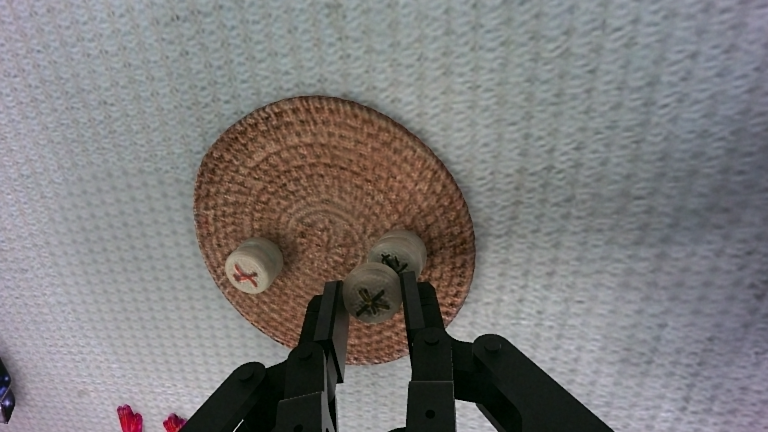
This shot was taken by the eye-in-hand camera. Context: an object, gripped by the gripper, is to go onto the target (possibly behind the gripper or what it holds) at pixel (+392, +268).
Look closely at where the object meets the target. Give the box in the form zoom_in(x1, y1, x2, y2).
zoom_in(310, 230, 440, 360)
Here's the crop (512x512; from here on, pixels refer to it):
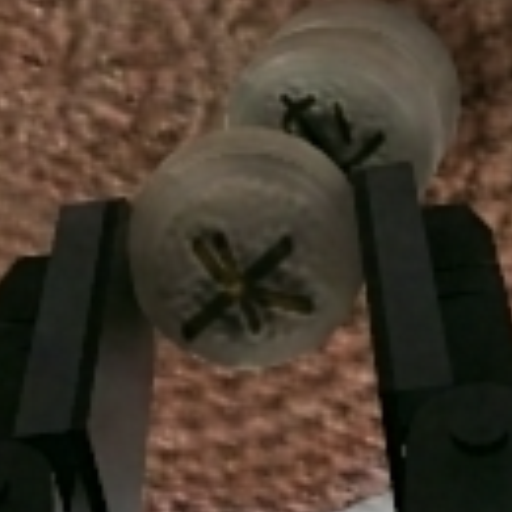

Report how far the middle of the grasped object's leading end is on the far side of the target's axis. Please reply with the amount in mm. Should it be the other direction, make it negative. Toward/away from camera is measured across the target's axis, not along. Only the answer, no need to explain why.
4.6

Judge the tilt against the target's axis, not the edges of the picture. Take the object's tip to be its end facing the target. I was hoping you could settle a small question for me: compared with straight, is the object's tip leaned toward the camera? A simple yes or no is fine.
No

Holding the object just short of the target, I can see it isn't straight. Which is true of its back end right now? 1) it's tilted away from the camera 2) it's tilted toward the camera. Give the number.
2

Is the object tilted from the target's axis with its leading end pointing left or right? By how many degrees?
left, 6.9 deg

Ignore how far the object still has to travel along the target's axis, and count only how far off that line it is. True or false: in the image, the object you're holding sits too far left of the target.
True

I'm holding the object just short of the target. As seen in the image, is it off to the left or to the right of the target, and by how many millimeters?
To the left, 4.7 mm
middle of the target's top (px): (325,151)
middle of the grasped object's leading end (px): (249,231)
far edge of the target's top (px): (292,232)
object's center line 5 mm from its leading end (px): (247,249)
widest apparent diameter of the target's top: 214 px
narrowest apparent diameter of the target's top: 178 px
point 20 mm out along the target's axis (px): (289,245)
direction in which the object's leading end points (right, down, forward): [0.01, -0.20, 0.98]
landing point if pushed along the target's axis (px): (277,166)
